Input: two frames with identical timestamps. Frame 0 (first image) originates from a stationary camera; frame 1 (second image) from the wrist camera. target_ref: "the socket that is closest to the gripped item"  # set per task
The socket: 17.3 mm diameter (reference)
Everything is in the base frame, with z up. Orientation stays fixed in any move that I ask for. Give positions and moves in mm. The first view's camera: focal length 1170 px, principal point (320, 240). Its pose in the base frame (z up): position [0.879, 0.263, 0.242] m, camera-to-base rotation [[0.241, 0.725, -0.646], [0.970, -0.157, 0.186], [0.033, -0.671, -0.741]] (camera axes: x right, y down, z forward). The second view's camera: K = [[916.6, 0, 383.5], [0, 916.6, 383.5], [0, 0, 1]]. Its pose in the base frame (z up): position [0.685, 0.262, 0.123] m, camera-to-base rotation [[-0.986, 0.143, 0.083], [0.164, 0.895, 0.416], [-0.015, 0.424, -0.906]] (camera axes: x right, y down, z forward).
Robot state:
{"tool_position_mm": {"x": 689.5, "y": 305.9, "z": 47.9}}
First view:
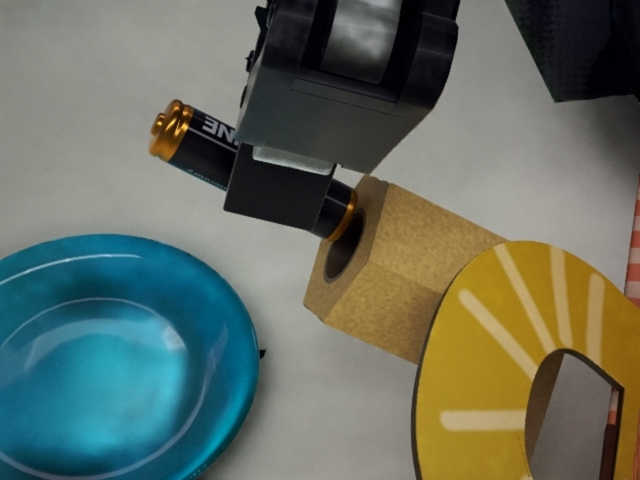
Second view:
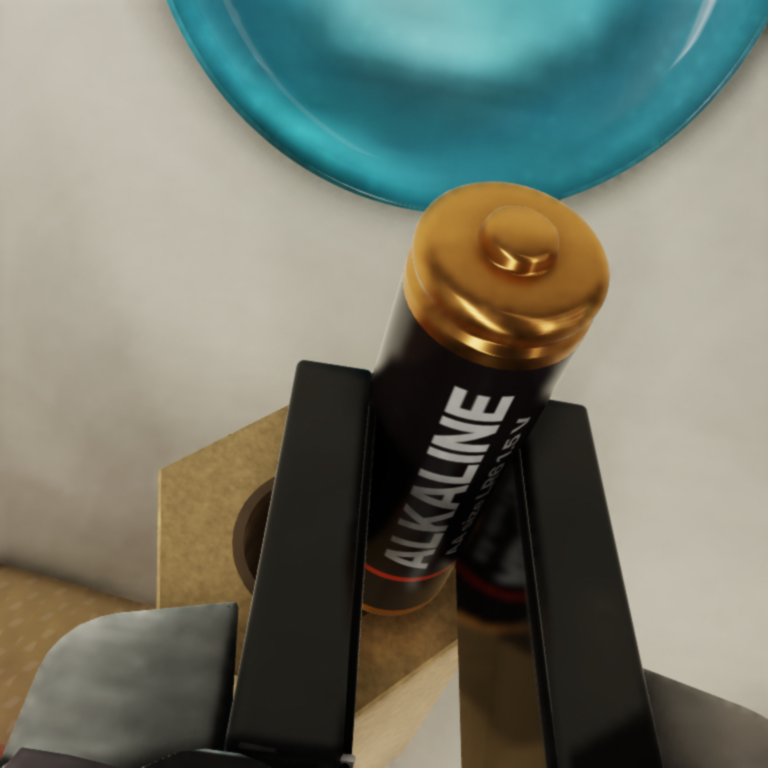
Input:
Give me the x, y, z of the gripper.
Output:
{"x": 689.5, "y": 305.9, "z": 47.9}
